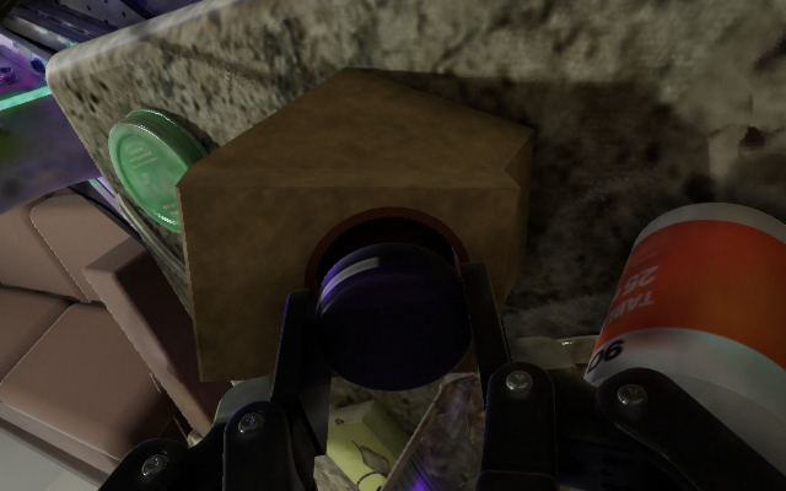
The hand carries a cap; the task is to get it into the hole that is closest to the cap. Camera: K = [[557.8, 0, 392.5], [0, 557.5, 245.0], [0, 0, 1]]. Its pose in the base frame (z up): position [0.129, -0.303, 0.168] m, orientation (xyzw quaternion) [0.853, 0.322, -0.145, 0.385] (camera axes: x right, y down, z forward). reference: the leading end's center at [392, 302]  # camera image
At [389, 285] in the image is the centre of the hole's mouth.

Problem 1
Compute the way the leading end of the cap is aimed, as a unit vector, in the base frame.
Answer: [-0.39, -0.36, -0.85]
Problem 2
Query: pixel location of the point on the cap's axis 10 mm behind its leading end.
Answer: [393, 327]
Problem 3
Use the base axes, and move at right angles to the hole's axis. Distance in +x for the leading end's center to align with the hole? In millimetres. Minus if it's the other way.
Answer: -0.1
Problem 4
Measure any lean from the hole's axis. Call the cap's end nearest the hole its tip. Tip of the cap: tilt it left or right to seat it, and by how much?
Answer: Left by 6°
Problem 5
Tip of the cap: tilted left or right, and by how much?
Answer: Right by 6°
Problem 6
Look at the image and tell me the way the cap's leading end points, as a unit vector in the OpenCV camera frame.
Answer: [-0.03, -0.56, 0.83]
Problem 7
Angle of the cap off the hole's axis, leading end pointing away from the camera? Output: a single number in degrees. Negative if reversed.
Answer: -8
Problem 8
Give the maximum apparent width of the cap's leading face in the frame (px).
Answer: 147
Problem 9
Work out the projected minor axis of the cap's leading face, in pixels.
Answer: 113
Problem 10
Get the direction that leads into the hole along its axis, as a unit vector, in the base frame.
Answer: [-0.36, -0.51, -0.78]
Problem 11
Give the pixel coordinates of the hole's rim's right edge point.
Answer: [460, 269]
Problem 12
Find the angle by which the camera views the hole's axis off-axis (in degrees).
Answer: 30
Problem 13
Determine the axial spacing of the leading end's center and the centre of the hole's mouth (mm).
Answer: 9.4
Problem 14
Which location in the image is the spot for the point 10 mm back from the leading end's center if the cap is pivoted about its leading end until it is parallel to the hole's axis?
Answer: [396, 322]
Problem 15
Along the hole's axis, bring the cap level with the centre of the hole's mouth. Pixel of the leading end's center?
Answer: [388, 285]
